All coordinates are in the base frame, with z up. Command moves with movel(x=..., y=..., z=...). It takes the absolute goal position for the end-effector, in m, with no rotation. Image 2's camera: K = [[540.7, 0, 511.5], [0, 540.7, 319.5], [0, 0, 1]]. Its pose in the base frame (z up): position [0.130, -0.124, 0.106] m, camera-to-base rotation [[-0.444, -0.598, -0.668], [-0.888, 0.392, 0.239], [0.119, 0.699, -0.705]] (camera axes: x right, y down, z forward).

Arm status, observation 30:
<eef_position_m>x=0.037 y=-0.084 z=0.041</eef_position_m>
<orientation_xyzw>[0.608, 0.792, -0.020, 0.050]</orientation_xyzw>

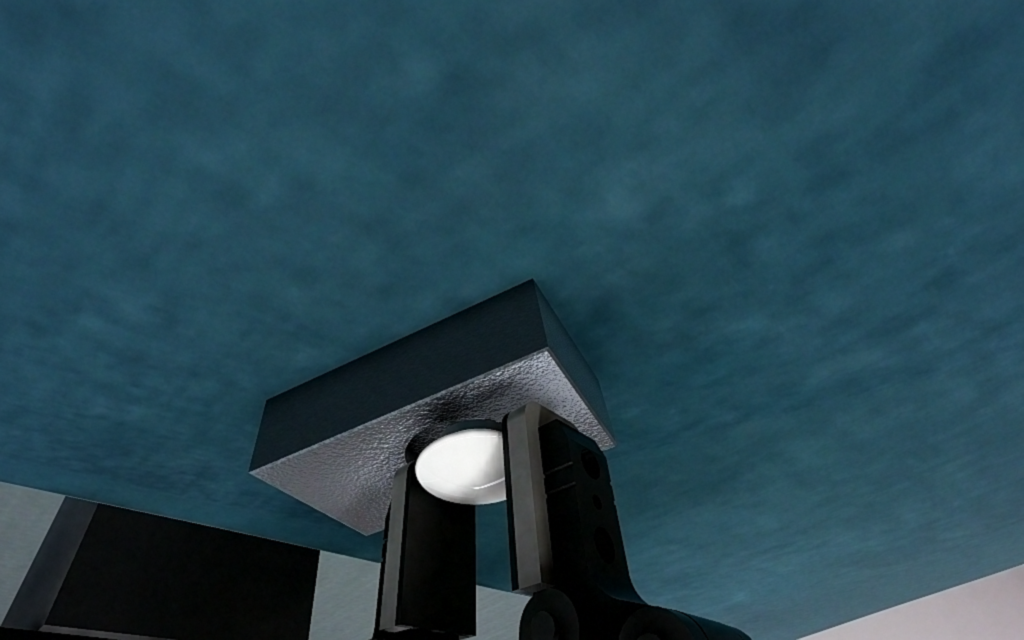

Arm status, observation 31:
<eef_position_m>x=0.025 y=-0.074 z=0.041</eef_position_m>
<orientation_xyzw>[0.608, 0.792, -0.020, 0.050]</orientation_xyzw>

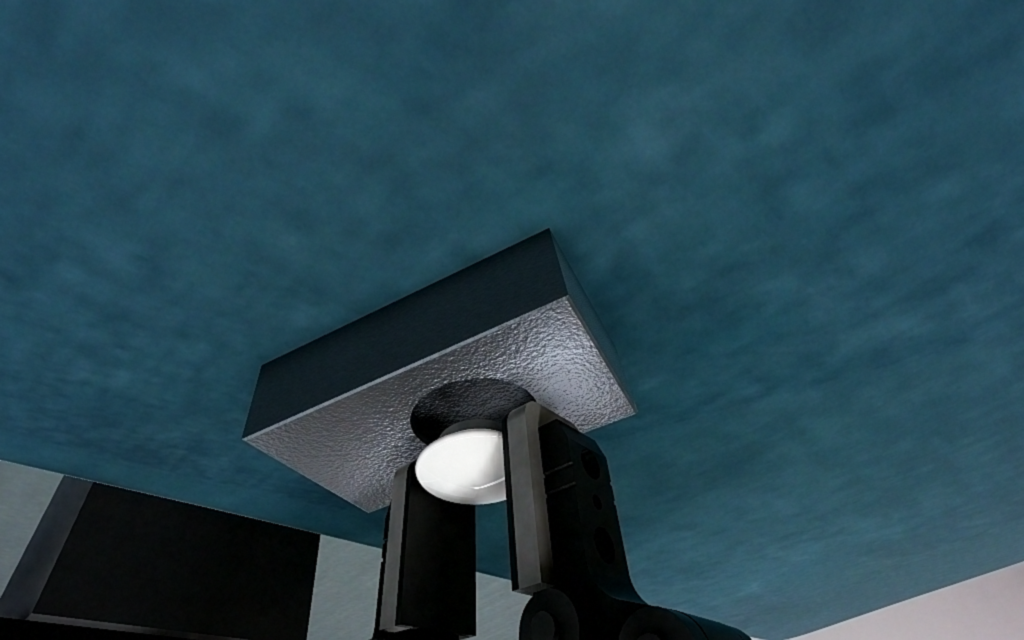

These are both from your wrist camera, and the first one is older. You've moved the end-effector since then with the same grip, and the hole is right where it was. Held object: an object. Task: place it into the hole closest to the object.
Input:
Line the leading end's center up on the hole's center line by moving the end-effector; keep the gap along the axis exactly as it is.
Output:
movel(x=0.023, y=-0.073, z=0.041)

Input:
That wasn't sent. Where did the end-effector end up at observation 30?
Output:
x=0.037 y=-0.084 z=0.041
